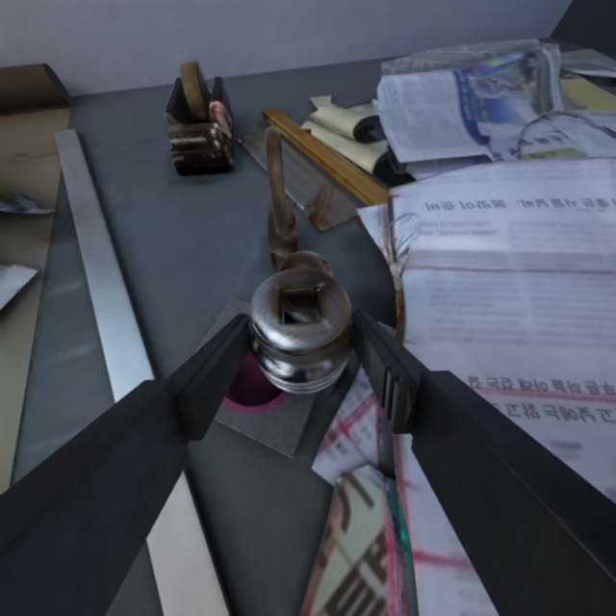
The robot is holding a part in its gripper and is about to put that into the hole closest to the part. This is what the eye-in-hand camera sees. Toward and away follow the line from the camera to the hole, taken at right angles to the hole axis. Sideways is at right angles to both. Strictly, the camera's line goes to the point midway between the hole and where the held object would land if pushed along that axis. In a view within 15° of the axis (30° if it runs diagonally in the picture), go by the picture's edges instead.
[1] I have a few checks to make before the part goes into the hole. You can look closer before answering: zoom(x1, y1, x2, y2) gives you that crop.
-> zoom(160, 230, 410, 480)
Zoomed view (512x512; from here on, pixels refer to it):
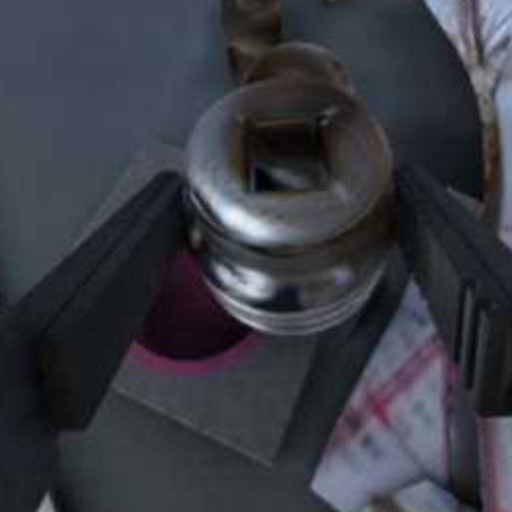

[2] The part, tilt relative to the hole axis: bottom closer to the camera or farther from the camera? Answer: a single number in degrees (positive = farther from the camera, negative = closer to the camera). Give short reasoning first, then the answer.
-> If it were straight, the part would be seen about 19° from end-on
It's seen about 22° from end-on
Its top leans 22 - 19 = 3° farther from the camera, so its bottom points closer to the camera
So: -3

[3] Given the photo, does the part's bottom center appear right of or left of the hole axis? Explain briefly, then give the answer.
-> Bottom at (292, 240), hole at (195, 275)
Gap along the axis ≈ 25.4 mm
Pushed straight in, it lands at (292, 269)
Its miss has a component of 93.1 px right
Scale that way ≈ 3.6 px/mm
Offset = 93.1 / 3.6 = 25.9 mm
So: right
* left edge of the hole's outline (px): (116, 306)
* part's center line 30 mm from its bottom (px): (289, 176)
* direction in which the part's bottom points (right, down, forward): [0.00, 0.53, 0.85]
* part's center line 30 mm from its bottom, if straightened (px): (292, 185)
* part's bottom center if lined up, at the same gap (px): (175, 247)
